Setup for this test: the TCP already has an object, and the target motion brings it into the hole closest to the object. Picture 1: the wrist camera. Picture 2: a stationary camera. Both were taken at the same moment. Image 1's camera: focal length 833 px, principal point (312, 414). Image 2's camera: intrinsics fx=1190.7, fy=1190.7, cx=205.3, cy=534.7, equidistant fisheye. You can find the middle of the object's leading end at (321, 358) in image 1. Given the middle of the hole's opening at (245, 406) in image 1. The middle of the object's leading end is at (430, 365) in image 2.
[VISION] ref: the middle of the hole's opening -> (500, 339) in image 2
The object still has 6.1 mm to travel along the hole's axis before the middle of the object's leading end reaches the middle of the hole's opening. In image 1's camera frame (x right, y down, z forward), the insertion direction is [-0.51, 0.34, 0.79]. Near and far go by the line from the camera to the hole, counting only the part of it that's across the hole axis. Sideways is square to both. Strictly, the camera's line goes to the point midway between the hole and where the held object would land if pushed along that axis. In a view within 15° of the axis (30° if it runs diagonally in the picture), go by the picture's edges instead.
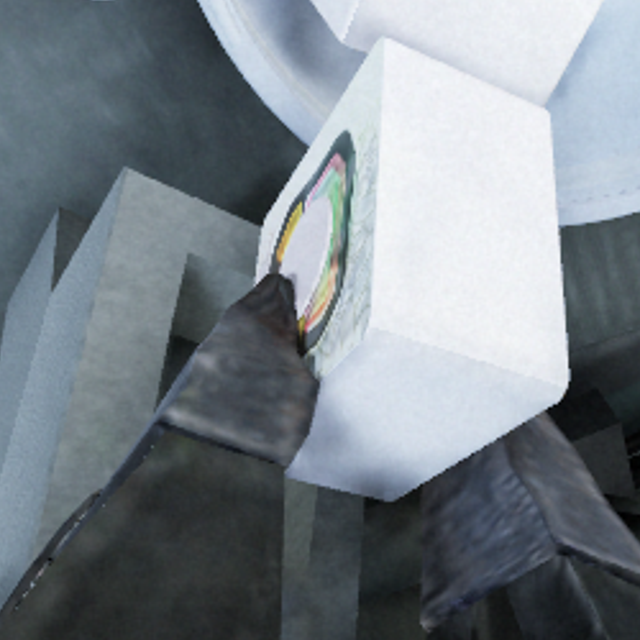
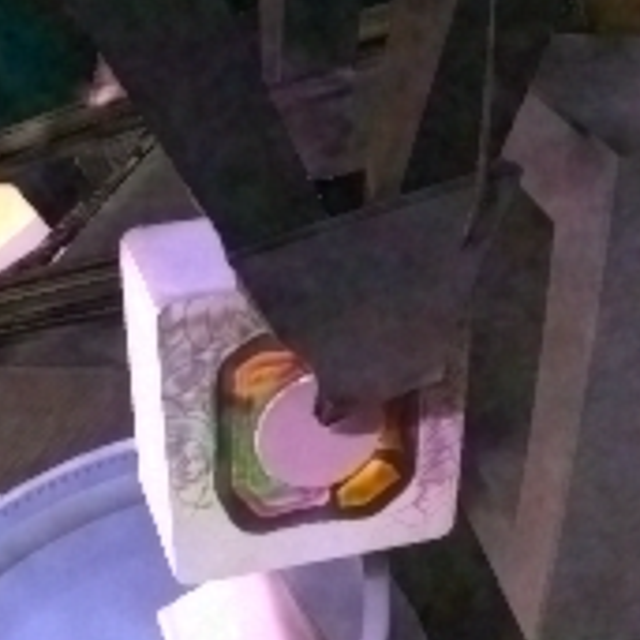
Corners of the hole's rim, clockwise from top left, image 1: (185, 250), (334, 311), (309, 572), (131, 527)
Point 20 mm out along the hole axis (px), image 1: (321, 346)
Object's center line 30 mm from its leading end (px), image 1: (436, 238)
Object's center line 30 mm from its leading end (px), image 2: (202, 401)
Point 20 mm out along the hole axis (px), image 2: (339, 351)
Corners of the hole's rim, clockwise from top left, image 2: (480, 143), (556, 224), (514, 535), (456, 426)
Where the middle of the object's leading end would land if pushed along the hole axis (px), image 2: (475, 362)
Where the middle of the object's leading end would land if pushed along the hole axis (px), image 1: (299, 375)
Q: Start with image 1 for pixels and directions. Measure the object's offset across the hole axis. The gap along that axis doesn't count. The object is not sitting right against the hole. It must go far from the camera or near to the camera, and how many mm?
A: Near to the camera, by 11 mm.
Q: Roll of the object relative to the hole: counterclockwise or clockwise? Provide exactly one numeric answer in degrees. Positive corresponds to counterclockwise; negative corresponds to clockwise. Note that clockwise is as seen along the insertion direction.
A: 0.8
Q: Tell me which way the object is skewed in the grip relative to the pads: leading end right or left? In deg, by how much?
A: Right, 1.5°
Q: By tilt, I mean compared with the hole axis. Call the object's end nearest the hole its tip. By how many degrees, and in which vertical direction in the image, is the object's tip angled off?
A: 5.3° down
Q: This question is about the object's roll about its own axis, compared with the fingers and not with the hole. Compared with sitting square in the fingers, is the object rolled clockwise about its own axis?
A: No
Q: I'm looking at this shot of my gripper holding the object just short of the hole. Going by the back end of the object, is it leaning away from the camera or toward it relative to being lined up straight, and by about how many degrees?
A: Toward the camera, 3.8°
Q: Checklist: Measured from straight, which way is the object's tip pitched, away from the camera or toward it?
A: The tip is pitched 3.8° away from the camera.
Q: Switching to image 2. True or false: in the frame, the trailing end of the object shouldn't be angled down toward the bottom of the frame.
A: True
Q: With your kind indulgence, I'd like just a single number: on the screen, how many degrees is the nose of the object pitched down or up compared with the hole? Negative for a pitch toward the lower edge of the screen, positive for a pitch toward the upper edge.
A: +3.6°
